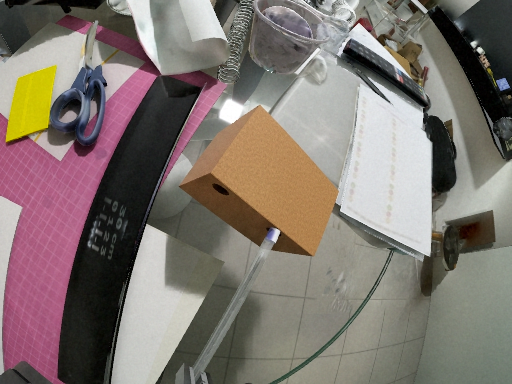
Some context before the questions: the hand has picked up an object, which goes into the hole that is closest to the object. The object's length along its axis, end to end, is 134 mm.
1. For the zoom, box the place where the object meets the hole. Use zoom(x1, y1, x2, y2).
zoom(230, 190, 330, 290)
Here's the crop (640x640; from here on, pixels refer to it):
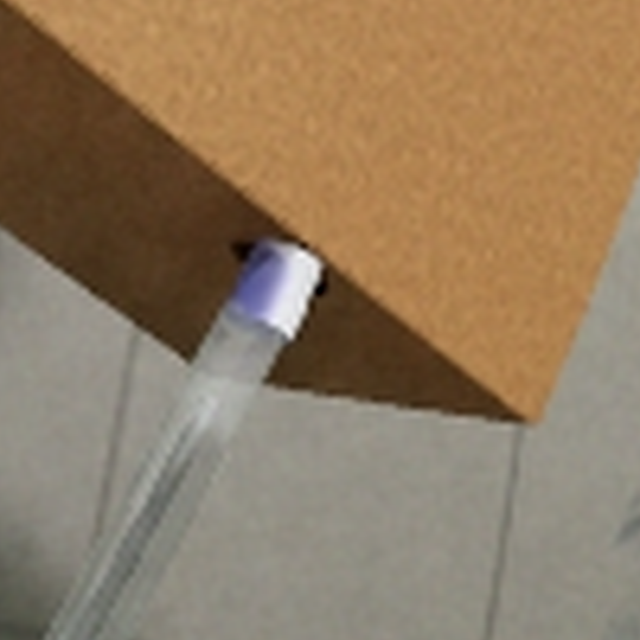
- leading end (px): (289, 253)
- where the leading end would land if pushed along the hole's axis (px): (289, 253)
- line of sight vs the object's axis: 71.2°
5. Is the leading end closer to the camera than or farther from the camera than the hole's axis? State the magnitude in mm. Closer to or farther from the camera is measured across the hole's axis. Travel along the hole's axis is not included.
Unclear from this view: probably between 10 mm closer and 1 mm farther. I'd look again from closer, or from another side.
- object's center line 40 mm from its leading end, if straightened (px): (118, 588)
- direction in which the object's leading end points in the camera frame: [0.45, -0.79, 0.42]
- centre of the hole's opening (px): (280, 268)
